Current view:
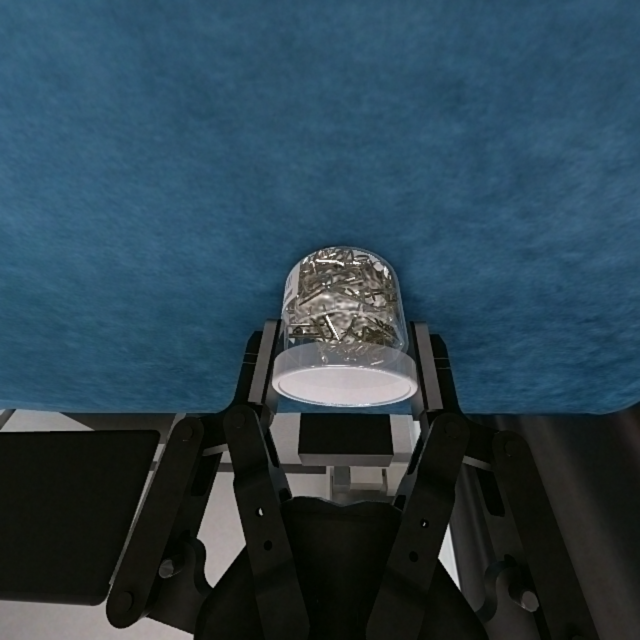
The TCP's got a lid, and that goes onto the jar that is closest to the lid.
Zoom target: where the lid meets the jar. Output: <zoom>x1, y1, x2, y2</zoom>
<zoom>220, 200, 460, 440</zoom>
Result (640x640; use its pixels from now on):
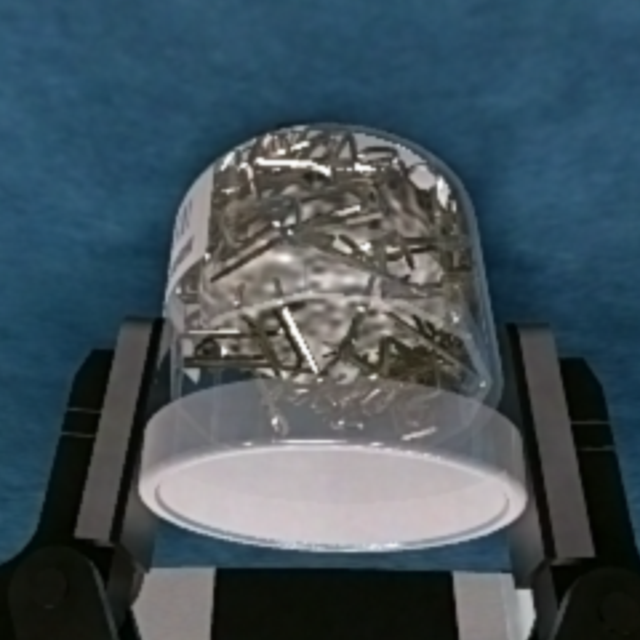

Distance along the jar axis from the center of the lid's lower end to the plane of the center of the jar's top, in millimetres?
8.8 mm

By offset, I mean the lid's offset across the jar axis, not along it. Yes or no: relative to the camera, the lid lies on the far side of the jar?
Yes

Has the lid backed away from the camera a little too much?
Yes

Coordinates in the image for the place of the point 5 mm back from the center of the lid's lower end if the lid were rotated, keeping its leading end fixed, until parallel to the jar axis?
[330, 480]

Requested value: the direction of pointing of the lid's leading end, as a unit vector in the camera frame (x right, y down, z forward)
[0.05, -0.88, 0.47]

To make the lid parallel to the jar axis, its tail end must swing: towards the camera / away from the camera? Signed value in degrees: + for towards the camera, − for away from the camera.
10

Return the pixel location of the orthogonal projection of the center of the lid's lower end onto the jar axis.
[327, 442]

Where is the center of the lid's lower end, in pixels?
[330, 451]

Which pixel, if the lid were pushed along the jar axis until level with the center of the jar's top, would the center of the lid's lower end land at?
[329, 403]

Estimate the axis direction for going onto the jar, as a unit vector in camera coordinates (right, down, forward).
[0.03, -0.79, 0.61]

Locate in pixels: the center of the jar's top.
[326, 394]

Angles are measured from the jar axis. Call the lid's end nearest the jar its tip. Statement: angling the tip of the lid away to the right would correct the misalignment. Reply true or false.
false
